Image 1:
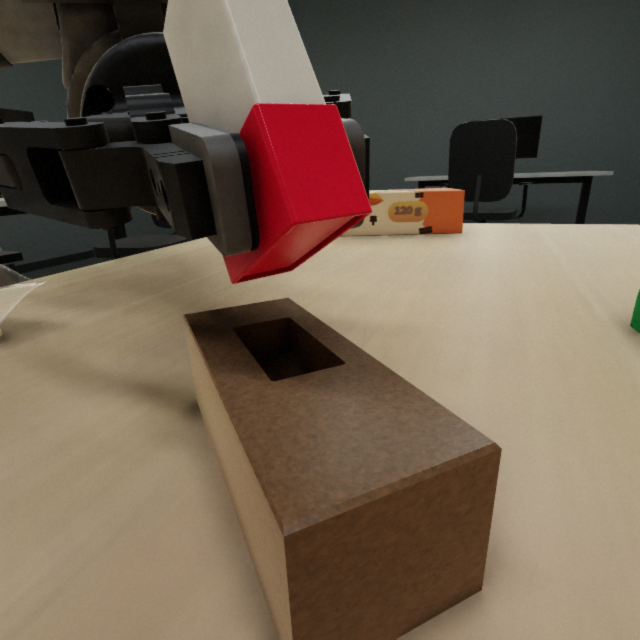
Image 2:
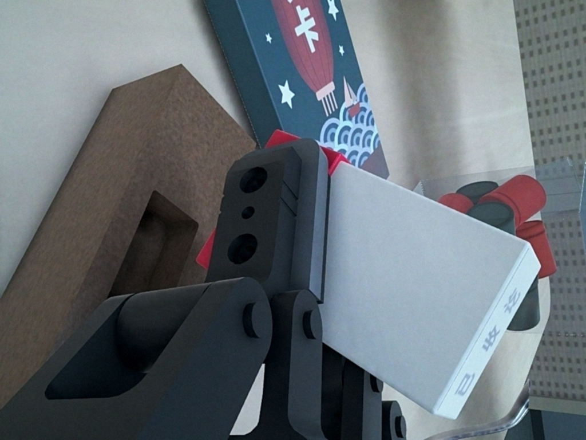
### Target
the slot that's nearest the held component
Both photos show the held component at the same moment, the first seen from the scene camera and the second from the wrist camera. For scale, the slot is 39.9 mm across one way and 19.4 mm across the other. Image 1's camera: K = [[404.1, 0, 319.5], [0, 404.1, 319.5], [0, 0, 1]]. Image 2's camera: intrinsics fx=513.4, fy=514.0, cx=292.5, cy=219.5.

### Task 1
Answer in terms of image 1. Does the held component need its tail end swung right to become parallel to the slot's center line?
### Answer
yes

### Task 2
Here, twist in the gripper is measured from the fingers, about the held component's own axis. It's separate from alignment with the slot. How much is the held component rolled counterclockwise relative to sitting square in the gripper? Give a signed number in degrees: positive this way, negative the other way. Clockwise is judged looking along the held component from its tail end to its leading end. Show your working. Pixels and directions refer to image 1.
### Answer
Across its leading end, its midline runs from [255, 260] to [326, 246]
Square in the fingers, that would run from [254, 262] to [328, 244]
So it's rolled about 9° counterclockwise
So: 9

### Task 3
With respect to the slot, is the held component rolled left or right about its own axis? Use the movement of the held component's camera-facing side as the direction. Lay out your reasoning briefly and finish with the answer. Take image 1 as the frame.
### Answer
Across its leading end, its midline runs from [255, 260] to [326, 246]
Matched to the slot, that would run from [254, 262] to [328, 244]
So it's rolled about 8° right
So: right

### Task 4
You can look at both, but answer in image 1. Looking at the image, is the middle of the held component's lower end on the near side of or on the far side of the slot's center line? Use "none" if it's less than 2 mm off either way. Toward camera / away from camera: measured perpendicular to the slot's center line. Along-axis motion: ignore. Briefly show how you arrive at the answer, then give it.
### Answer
Image 1: leading end at [292, 253], slot at [282, 343]
Image 2: leading end at [256, 207], slot at [153, 269]
Let g be the gap along the axis, d the offset away from image 1's camera, and s the offset to the right in image 1
s ≈ 4.0 mm
In image 1 it looks 19.3 mm out along the axis: 0.92 g + 0.39 d - 0.01 s = 19.3
In image 2 it looks 25.9 mm out along the axis: 0.64 g - 0.57 d - 0.52 s = 25.9
Solving: g = 28.3 mm, d = -17.3 mm
So: near side

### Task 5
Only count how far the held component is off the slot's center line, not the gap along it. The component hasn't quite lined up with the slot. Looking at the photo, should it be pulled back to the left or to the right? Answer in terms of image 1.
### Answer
It should be pulled back to the left.

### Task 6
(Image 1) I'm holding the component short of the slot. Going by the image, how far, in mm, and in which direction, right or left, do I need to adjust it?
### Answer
4.0 mm, left

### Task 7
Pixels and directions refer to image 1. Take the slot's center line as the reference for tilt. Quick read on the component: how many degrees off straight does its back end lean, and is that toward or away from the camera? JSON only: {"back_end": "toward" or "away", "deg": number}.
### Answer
{"back_end": "away", "deg": 23}

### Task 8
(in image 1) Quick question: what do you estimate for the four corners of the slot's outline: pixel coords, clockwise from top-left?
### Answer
[231, 327], [289, 317], [346, 363], [271, 382]

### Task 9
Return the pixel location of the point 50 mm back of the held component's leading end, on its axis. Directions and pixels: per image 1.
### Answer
[222, 40]

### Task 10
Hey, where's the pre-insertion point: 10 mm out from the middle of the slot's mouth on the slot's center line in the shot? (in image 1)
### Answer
[279, 309]

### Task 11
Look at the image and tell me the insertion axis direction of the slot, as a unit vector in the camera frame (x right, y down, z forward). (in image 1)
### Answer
[0.04, 0.94, 0.34]

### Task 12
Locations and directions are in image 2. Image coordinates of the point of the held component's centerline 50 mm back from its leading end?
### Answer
[418, 296]

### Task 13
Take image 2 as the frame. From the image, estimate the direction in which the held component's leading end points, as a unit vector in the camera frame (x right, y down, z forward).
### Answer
[-0.68, -0.36, 0.64]

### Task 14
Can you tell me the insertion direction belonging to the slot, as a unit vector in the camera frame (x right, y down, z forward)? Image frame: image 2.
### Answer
[-0.82, 0.08, 0.57]

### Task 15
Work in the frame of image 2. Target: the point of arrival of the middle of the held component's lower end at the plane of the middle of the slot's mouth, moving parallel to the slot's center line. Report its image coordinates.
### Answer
[179, 217]

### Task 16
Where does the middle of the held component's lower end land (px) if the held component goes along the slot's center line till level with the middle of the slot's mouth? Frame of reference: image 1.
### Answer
[299, 370]
